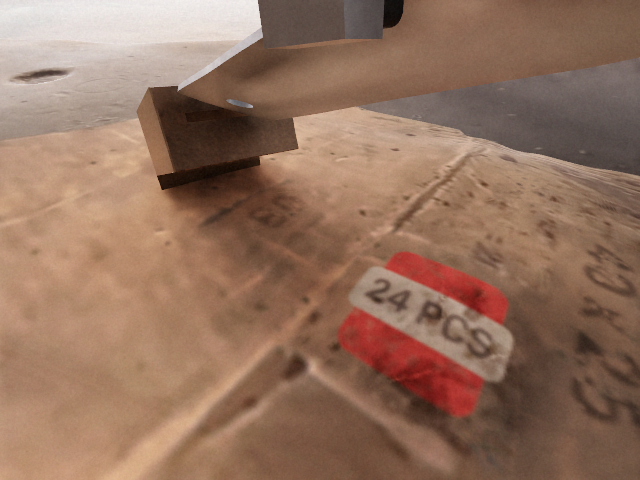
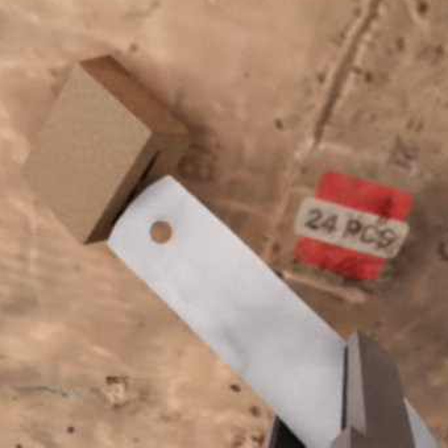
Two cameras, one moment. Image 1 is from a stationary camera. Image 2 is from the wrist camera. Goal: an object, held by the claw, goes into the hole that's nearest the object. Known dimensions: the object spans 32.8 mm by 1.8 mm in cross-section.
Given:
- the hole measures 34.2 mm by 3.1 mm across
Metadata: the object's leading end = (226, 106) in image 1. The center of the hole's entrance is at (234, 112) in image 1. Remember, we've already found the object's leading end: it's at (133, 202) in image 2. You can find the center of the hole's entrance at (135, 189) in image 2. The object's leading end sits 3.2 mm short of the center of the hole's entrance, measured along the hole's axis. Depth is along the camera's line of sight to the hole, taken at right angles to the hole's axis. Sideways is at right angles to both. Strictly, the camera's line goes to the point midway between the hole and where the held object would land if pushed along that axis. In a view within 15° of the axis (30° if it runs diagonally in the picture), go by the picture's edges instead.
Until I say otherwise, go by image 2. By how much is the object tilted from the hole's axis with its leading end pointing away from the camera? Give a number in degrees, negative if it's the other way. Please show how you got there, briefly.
If it were straight, the object would be seen about 64° from end-on
It's seen about 69° from end-on
Its tail end leans 69 - 64 = 5° away from the camera, so its leading end points towards the camera
Answer: -5
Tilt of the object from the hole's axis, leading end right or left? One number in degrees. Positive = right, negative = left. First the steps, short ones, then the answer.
Leading end at (133, 202)
50 mm back along its center line: (236, 303)
If it were straight, that would be at (233, 304)
The difference has a component of 2.2 px right
At about 3.17 px/mm, that's 2.2 / 3.17 = 0.7 mm
Its tail end leans asin(0.7 / 50) = 1° that way, so its leading end points left
Answer: -1
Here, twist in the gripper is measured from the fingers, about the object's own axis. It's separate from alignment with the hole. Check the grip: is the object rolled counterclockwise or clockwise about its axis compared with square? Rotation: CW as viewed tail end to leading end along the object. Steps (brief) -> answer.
Across its leading end, its midline runs from (111, 226) to (155, 179)
Square in the fingers, that would run from (117, 225) to (149, 178)
So it's rolled about 22° clockwise
Answer: clockwise
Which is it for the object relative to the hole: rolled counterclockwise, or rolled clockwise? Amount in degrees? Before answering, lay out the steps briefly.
Across its leading end, its midline runs from (111, 226) to (155, 179)
Matched to the hole, that would run from (117, 225) to (149, 178)
So it's rolled about 21° clockwise
Answer: 21 deg clockwise
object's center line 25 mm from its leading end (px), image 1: (254, 96)
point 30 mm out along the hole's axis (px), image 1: (270, 92)
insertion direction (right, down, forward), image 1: [-0.56, -0.14, 0.82]
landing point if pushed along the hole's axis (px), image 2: (127, 196)
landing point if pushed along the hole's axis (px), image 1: (223, 108)
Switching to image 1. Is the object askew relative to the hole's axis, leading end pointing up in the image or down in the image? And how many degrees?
4 deg up
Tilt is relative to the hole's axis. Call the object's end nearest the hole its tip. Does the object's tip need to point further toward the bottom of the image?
Yes
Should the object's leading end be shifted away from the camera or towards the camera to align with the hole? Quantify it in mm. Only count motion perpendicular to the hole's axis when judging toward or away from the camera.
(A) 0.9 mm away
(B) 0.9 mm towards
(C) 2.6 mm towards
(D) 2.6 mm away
D
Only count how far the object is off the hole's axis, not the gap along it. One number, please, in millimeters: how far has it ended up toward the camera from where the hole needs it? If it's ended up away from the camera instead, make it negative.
+2.6 mm
